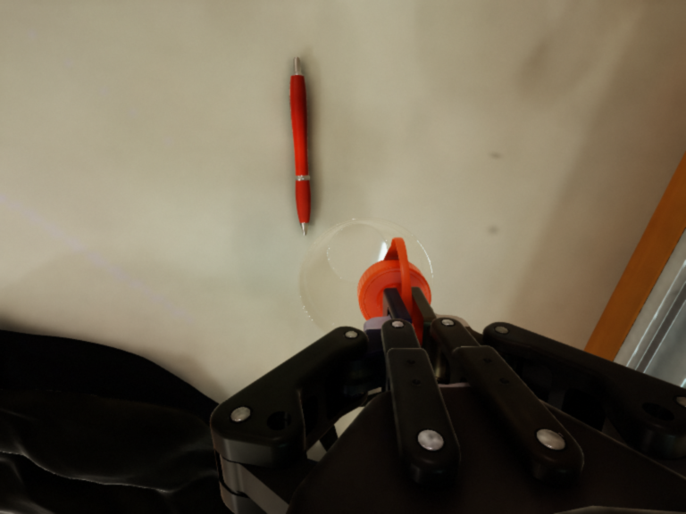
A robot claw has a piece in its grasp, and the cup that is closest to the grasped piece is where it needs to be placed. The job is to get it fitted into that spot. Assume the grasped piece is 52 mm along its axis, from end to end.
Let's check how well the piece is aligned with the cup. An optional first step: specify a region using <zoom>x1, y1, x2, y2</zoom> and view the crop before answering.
<zoom>230, 110, 540, 420</zoom>
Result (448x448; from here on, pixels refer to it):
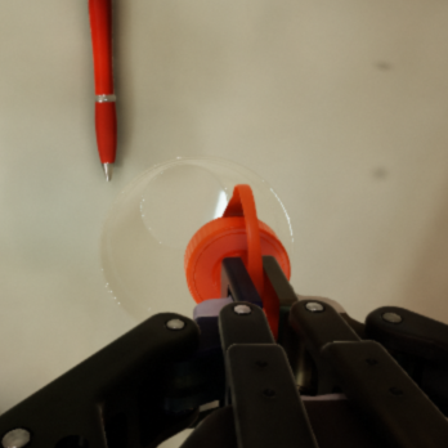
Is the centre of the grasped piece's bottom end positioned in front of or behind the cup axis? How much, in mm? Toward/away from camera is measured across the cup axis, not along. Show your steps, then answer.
Leading end at [233, 259], cup at [196, 253]
Gap along the axis ≈ 25.0 mm
Pushed straight in, it lands at [225, 239]
Its miss has a component of 4.1 px toward the viewer
Scale that way ≈ 2.01 px/mm
Offset = 4.1 / 2.01 = 2.0 mm
Final answer: in front, 2.0 mm
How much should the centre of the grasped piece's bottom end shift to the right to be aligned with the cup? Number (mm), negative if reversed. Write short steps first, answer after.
Leading end at [233, 259], cup at [196, 253]
Gap along the axis ≈ 25.0 mm
Pushed straight in, it lands at [225, 239]
Its miss has a component of 31.6 px to the right
Scale that way ≈ 2.15 px/mm
Offset = 31.6 / 2.15 = 14.7 mm
Final answer: -14.7
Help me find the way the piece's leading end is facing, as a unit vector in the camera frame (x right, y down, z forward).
[-0.01, -0.29, 0.96]
